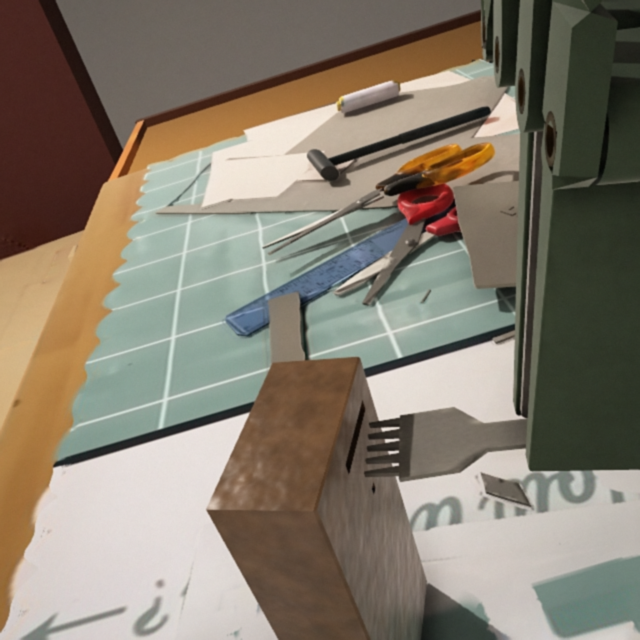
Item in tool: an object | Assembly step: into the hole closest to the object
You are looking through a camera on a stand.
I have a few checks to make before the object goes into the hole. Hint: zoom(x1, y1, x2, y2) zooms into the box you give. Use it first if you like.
zoom(240, 330, 540, 630)
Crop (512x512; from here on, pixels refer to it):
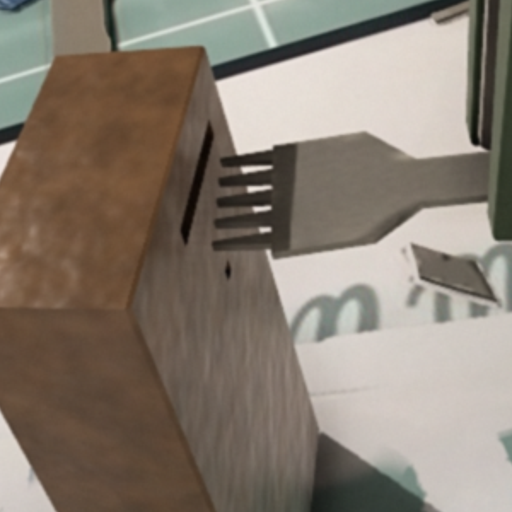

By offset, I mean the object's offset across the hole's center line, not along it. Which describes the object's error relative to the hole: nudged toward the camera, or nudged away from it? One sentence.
It's nudged away from the camera.

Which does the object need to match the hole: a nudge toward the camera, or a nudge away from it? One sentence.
It needs a nudge toward the camera.

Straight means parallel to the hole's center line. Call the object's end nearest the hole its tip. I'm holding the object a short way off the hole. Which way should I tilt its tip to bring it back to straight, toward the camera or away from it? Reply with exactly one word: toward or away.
away

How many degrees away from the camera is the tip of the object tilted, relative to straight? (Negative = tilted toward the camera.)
-6°

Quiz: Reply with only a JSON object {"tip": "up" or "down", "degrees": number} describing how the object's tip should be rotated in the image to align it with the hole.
{"tip": "up", "degrees": 5}

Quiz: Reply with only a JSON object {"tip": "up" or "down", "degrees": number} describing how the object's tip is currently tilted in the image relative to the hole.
{"tip": "down", "degrees": 5}

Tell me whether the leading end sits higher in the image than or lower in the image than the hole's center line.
Lower

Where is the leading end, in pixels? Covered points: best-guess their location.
[214, 203]

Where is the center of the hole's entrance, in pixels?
[198, 179]

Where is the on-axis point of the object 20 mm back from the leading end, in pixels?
[361, 187]

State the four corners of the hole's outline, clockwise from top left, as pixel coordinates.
[209, 118], [214, 135], [186, 248], [179, 231]

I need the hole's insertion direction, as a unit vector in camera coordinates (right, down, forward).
[-0.94, 0.09, 0.34]

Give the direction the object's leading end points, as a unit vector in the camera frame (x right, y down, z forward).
[-0.96, 0.15, 0.23]

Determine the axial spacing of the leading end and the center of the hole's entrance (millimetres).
1.5

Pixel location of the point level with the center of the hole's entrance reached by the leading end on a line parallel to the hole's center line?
[204, 203]

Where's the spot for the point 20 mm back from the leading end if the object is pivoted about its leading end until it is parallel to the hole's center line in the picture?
[361, 200]

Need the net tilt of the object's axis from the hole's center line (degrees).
8
